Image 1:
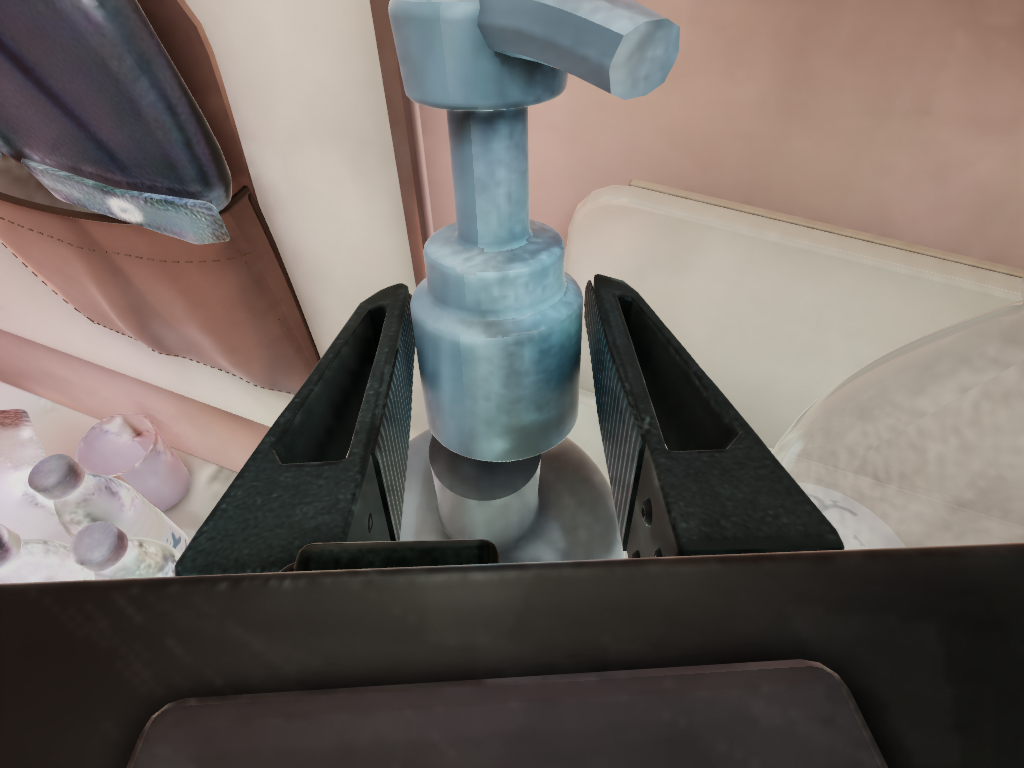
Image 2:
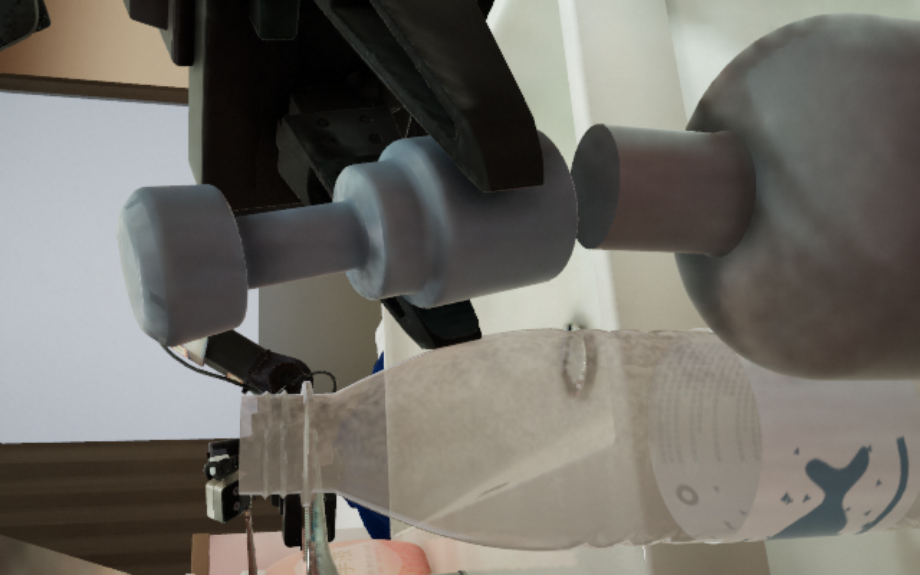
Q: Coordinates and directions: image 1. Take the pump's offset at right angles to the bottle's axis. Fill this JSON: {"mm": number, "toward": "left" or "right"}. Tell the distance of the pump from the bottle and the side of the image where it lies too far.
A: {"mm": 3.7, "toward": "right"}
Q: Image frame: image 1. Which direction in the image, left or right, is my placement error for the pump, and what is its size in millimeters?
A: Right, 3.7 mm
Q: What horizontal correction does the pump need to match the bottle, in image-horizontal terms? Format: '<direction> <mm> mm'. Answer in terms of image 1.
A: left 3.7 mm
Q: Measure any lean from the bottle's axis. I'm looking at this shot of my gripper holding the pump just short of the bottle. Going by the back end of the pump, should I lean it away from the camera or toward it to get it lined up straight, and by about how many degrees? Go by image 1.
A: Toward the camera, 18°
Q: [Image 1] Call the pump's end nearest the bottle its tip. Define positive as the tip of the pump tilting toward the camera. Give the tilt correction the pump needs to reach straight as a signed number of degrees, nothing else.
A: -18
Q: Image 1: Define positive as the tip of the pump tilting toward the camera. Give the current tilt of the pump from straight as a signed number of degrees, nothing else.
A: 18
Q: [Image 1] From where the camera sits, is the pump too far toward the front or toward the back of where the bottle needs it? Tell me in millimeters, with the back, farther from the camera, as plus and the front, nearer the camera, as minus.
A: +1.7 mm
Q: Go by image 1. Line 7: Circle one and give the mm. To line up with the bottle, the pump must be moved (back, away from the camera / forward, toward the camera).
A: Forward, toward the camera, 1.7 mm
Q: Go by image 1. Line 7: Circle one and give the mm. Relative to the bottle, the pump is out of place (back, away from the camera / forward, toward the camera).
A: Back, away from the camera, 1.7 mm
